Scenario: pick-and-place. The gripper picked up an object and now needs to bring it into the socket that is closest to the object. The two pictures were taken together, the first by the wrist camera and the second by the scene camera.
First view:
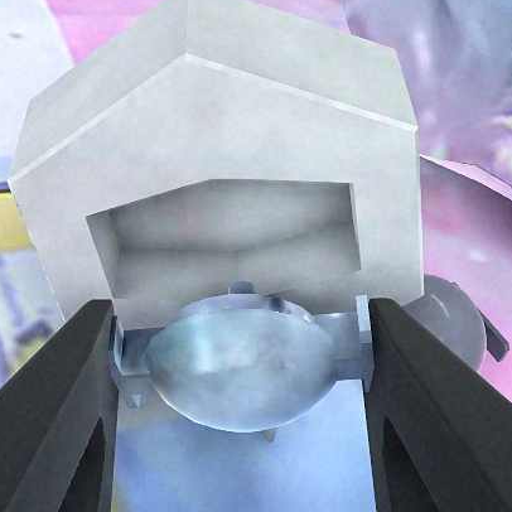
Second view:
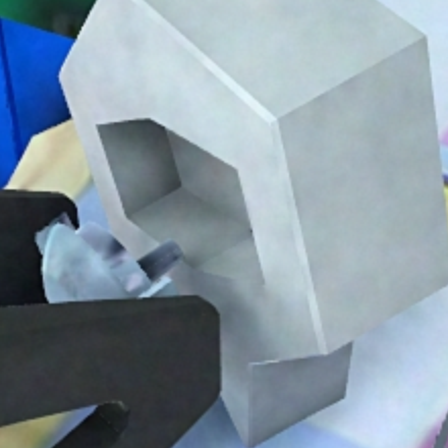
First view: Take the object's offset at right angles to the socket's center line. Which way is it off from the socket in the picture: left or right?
Right
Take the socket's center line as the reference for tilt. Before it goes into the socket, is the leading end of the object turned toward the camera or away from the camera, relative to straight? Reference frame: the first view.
toward
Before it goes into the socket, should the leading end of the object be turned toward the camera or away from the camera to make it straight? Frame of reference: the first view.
away
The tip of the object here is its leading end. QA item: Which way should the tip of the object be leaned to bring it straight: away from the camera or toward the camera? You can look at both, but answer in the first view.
The tip should be leaned 9° away from the camera.
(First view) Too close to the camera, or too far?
Too far.
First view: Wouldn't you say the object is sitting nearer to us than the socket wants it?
No
